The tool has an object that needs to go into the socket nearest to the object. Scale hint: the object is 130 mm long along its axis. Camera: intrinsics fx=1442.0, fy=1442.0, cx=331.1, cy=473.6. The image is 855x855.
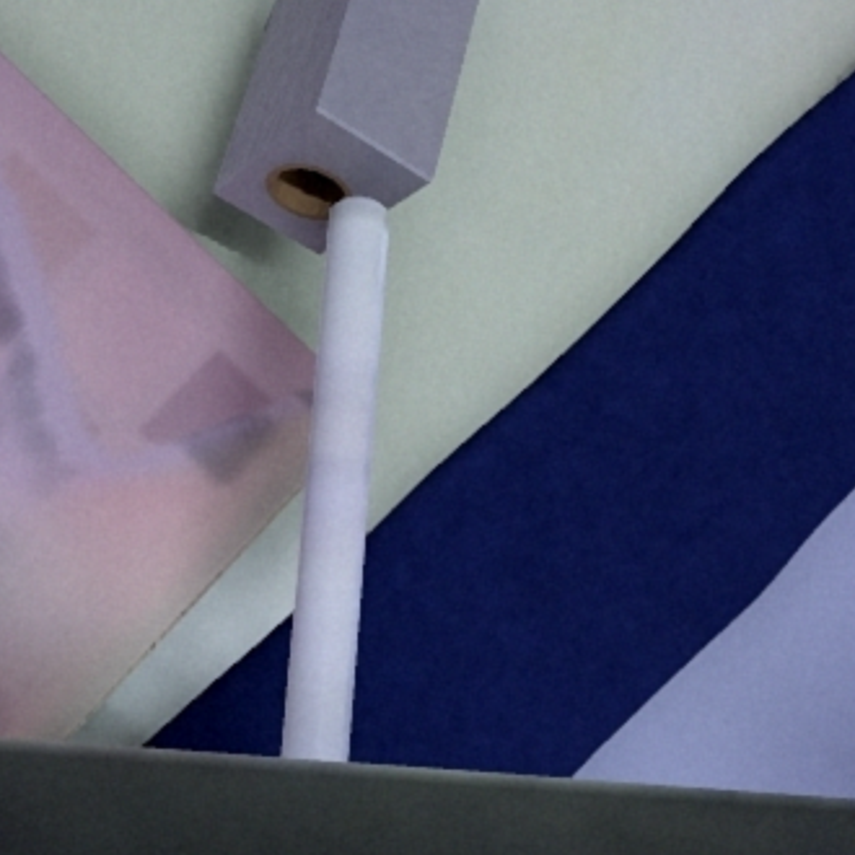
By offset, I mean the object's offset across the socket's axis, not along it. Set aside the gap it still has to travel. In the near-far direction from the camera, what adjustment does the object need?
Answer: Move it farther from the camera.
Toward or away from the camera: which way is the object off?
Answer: Toward the camera
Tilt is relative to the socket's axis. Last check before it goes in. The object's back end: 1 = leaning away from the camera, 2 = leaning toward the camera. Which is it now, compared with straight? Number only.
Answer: 1
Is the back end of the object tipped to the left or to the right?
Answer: right
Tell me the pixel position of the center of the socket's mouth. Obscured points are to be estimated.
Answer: (309, 192)
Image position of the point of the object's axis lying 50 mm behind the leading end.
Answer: (326, 614)
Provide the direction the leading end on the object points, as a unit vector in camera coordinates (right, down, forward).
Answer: [0.08, -0.96, 0.25]
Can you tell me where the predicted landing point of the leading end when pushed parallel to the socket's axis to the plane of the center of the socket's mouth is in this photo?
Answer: (365, 186)
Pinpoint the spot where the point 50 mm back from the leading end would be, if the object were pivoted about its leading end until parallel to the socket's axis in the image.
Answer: (255, 583)
